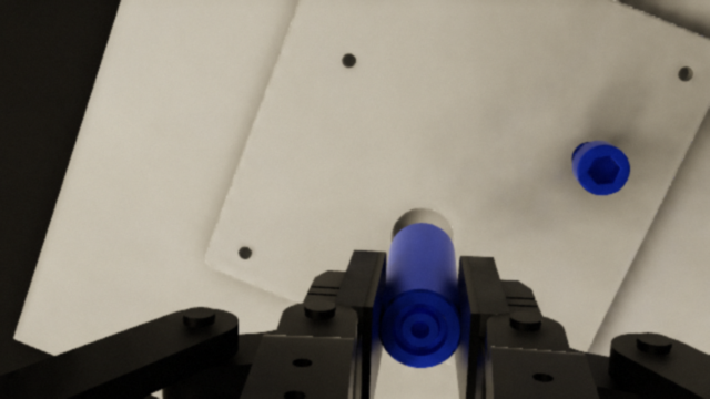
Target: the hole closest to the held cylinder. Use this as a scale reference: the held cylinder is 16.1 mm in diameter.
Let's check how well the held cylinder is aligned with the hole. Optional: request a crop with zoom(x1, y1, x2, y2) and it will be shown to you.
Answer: zoom(310, 150, 530, 370)
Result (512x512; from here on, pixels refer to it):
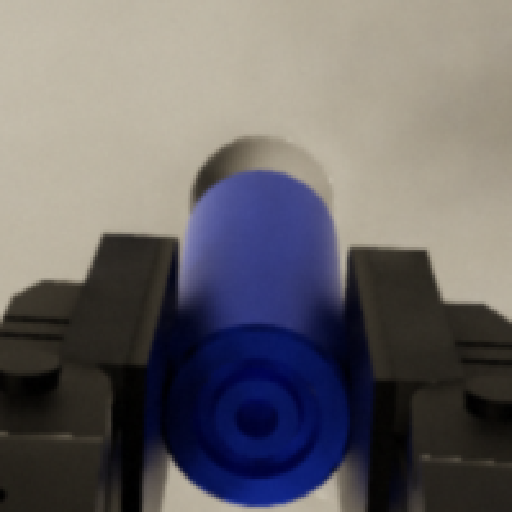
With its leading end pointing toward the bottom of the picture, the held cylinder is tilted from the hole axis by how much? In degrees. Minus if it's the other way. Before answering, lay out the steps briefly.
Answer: Leading end at (260, 241)
30 mm back along its center line: (258, 338)
If it were straight, that would be at (258, 330)
The difference has a component of 7.6 px toward the bottom of the picture
At about 10.44 px/mm, that's 7.6 / 10.44 = 0.7 mm
Its rear end leans asin(0.7 / 30) = 1° that way, so its leading end points toward the top of the picture
Final answer: -1
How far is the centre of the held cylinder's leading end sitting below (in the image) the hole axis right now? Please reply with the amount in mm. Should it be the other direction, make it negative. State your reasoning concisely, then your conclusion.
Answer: Leading end at (260, 241), hole at (263, 206)
Gap along the axis ≈ 26.2 mm
Pushed straight in, it lands at (262, 182)
Its miss has a component of 23.9 px toward the top of the picture
Scale that way ≈ 8.11 px/mm
Offset = 23.9 / 8.11 = 2.9 mm
Final answer: -2.9
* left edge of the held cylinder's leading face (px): (185, 240)
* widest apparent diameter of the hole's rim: 145 px
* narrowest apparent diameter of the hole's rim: 138 px
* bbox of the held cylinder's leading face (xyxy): [185, 169, 336, 313]
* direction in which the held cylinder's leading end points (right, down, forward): [0.08, -0.23, 0.97]
